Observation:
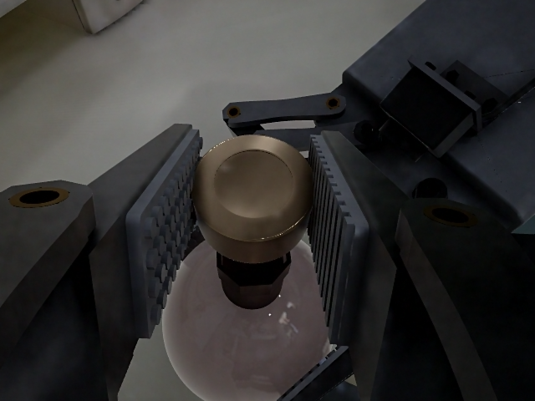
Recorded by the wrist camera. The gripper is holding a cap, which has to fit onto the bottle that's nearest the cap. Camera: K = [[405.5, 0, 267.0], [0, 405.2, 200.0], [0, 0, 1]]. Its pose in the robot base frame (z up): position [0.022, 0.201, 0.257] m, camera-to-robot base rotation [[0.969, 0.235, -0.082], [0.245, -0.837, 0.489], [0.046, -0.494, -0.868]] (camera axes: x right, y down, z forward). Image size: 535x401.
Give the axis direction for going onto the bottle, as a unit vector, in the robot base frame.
[0.00, 0.00, -1.00]
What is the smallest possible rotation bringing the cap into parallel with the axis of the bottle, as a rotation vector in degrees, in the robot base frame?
[0, 1, 0]
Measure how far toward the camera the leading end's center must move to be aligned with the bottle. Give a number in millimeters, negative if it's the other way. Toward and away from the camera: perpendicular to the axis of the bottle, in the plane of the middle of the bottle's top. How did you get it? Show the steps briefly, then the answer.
Leading end at x=253, y=211, bottle at x=253, y=249
Gap along the axis ≈ 20.1 mm
Pushed straight on, it lands at x=252, y=242
Its miss has a component of 6.9 px away from the camera
Scale that way ≈ 3.04 px/mm
Offset = 6.9 / 3.04 = 2.3 mm
Answer: 2.3
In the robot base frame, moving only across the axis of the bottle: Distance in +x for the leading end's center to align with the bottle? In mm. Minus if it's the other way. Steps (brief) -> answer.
Move right ≈ 0.5 mm, along [0.97, 0.23, 0.00]
Move away from the camera ≈ -2.3 mm, along [-0.23, 0.97, 0.00]
x: 0.5 × 0.97 + -2.3 × -0.23 = 1.0 mm
Answer: 1.0
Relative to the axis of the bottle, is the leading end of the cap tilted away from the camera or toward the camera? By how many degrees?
0°
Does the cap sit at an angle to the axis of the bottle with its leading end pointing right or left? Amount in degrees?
1° right
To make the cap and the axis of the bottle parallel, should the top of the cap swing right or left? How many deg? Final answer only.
1° right
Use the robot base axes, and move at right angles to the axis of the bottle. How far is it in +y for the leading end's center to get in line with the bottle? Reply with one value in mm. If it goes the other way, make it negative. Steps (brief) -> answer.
Move right ≈ 0.5 mm, along [0.97, 0.23, 0.00]
Move away from the camera ≈ -2.3 mm, along [-0.23, 0.97, 0.00]
y: 0.5 × 0.23 + -2.3 × 0.97 = -2.1 mm
Answer: -2.1
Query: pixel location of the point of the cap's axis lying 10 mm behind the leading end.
x=253, y=192
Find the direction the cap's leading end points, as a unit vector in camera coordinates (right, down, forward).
[-0.03, 0.49, 0.87]
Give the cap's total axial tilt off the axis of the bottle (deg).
1
